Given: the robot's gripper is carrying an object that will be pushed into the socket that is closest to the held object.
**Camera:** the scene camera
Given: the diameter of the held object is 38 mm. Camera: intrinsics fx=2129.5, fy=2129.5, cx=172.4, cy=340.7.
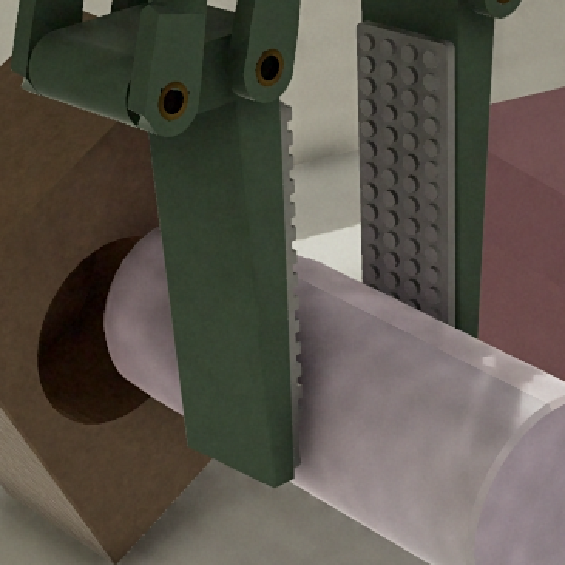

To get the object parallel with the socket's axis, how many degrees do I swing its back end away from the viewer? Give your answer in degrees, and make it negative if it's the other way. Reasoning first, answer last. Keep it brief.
If it were straight, the object would be seen about 47° from end-on
It's seen about 49° from end-on
Its back end leans 49 - 47 = 2° away from the viewer, so its leading end points toward the viewer
=> -2

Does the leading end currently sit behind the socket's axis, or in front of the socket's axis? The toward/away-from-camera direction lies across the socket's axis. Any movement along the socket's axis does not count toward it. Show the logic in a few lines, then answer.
Leading end at (166, 295), socket at (116, 331)
Gap along the axis ≈ 1.7 mm
Pushed straight in, it lands at (161, 293)
Its miss has a component of 21.1 px away from the viewer
Scale that way ≈ 3.52 px/mm
Offset = 21.1 / 3.52 = 6.0 mm
=> Behind

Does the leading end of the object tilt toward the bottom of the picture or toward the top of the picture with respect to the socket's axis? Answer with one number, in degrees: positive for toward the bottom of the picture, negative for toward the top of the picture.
-1
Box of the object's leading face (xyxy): [100, 213, 229, 376]
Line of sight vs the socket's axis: 46 degrees
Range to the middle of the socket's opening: 41.4 cm
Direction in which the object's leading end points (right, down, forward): [-0.67, -0.37, 0.65]
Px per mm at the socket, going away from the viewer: 3.6
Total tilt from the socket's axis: 2 degrees
